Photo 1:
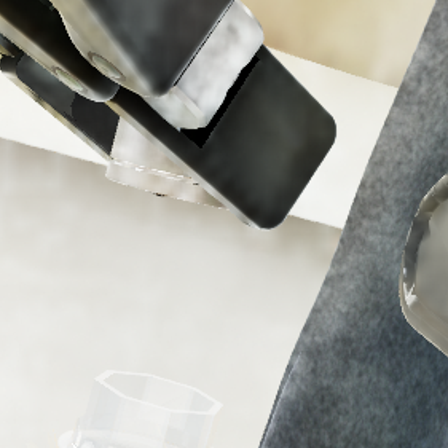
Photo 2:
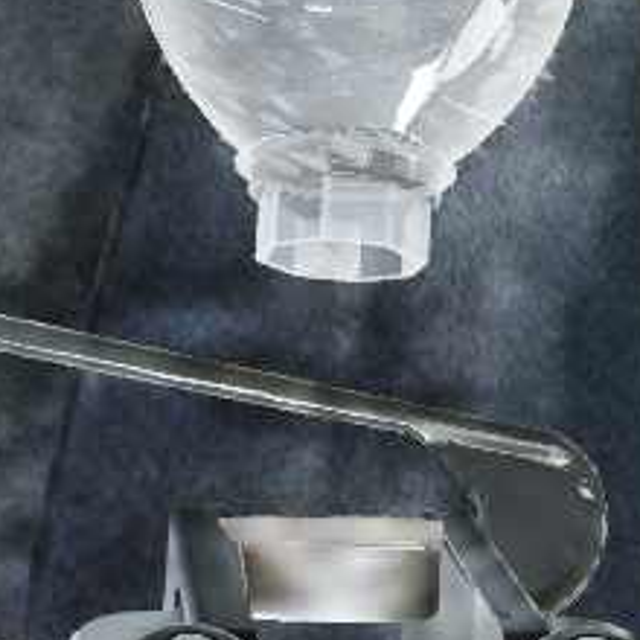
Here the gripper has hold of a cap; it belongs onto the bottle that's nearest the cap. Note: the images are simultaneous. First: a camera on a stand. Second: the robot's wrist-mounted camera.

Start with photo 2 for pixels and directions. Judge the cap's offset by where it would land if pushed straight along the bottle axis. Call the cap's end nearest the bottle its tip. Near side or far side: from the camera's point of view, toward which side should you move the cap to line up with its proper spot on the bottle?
Far side

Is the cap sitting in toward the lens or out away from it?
in
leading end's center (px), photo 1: (189, 196)
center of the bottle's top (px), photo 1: (160, 392)
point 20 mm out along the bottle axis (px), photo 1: (189, 281)
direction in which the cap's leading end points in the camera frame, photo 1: [-0.23, 0.96, 0.14]
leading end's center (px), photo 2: (328, 521)
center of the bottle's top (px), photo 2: (340, 260)
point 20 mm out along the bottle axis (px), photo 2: (331, 412)
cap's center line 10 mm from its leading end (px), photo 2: (326, 602)
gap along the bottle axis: 0.034 m
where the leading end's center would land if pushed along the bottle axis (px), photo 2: (346, 252)
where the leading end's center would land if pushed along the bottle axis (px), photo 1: (138, 390)

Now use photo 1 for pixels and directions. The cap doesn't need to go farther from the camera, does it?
Yes, it does.

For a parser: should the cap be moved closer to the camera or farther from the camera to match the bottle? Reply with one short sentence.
It should be moved farther from the camera.

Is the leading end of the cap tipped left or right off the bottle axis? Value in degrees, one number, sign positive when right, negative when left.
2.3

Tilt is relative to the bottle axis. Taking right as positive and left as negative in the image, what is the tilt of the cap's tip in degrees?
2.3°
